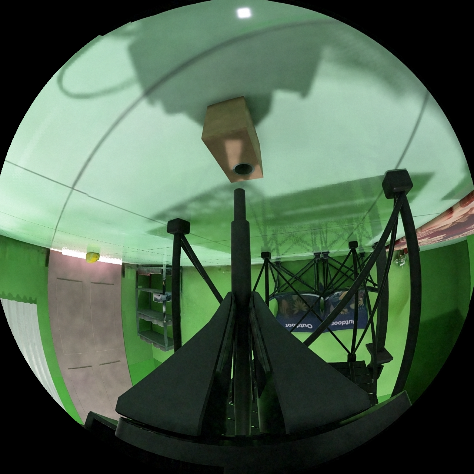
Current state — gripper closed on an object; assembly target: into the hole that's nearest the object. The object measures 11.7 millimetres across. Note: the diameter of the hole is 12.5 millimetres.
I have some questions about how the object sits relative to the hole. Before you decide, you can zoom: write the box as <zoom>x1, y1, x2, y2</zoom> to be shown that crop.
<zoom>170, 130, 280, 240</zoom>
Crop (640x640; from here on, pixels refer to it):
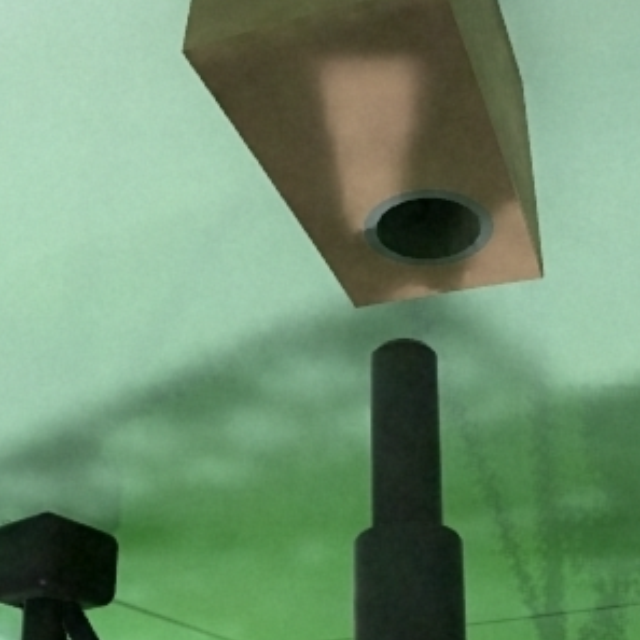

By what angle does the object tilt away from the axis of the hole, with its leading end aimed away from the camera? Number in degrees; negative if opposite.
-0.4

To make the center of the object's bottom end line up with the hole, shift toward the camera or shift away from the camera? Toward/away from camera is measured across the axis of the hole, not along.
toward

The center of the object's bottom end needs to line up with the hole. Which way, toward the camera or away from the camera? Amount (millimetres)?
2.9 mm toward

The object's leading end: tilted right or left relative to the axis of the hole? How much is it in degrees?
0.4° left
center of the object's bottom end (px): (403, 352)
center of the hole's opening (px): (428, 229)
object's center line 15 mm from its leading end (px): (406, 471)
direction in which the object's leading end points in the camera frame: [-0.02, -0.97, 0.23]
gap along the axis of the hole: 15.6 mm
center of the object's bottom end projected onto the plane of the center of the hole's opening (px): (401, 244)
